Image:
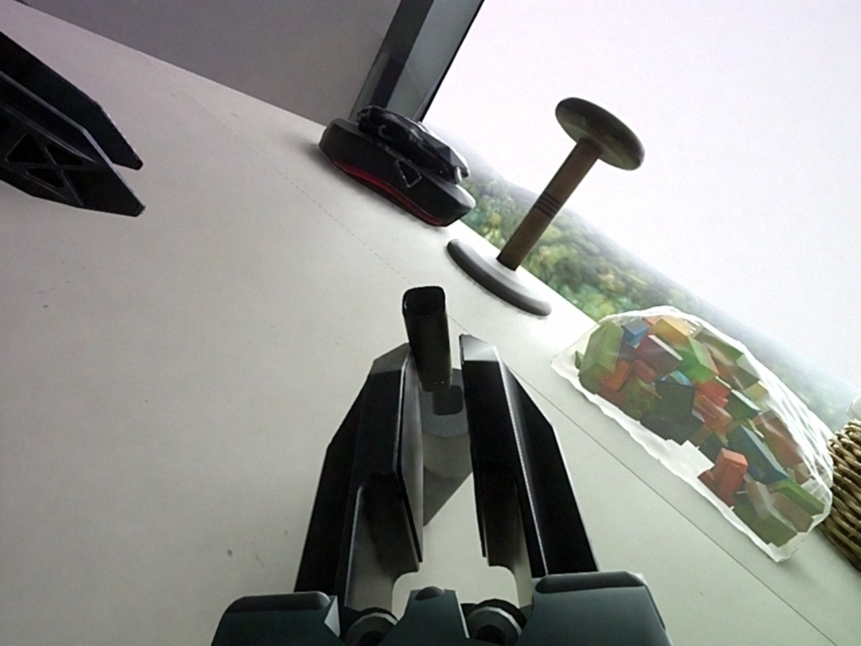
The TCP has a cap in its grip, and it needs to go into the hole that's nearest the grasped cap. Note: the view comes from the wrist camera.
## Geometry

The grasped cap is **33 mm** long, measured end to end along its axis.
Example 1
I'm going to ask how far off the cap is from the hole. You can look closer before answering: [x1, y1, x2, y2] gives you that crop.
[320, 270, 520, 470]
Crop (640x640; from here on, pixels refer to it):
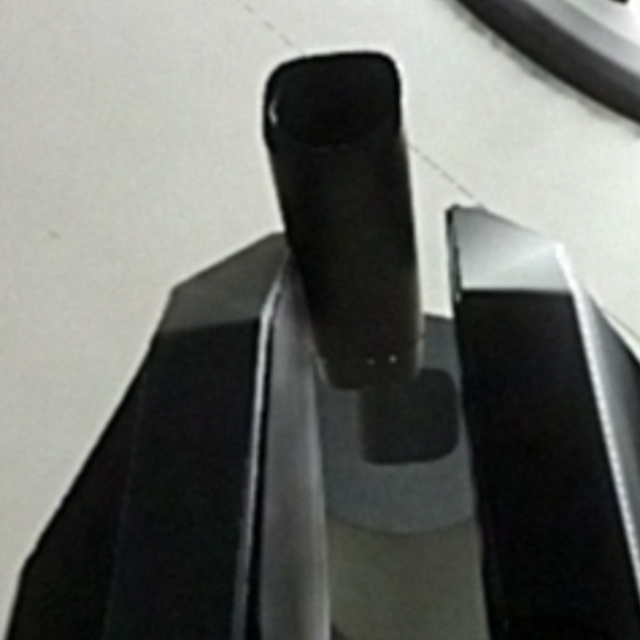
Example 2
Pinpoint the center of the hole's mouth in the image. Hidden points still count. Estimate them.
(406, 415)
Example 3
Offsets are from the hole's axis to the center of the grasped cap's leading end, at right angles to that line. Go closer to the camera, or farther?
Farther.
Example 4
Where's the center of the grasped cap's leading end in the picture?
(370, 347)
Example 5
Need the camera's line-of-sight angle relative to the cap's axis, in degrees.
33
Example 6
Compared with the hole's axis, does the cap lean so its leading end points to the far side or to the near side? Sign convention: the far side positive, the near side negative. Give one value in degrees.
+1
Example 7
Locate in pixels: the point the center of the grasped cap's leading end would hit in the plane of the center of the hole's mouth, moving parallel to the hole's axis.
(382, 441)
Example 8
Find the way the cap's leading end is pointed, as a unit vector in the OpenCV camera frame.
[0.09, 0.65, 0.75]
